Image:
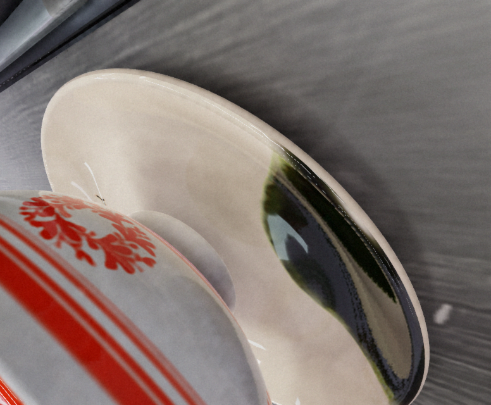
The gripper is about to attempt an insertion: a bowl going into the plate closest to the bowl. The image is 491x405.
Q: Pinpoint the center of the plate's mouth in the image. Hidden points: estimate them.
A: [176, 272]

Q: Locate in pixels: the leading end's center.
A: [174, 267]

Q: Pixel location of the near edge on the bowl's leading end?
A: [203, 233]

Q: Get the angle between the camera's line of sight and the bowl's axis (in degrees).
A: 57.7°

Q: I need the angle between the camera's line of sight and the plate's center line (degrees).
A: 66.1°

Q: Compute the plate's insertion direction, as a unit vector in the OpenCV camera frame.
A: [0.63, -0.58, 0.52]

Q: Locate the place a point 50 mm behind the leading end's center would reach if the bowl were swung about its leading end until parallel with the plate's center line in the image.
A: [59, 396]

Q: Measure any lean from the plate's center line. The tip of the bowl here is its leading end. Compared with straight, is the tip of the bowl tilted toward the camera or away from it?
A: The tip is tilted 8.1° away from the camera.

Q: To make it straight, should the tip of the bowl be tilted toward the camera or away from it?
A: The tip should be tilted 8.1° toward the camera.

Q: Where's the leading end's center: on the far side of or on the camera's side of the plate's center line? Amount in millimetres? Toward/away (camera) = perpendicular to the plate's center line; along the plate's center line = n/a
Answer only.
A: Camera's side, 11.1 mm

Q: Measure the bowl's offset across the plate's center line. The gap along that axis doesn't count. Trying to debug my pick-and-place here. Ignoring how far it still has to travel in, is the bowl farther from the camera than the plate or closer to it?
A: Closer
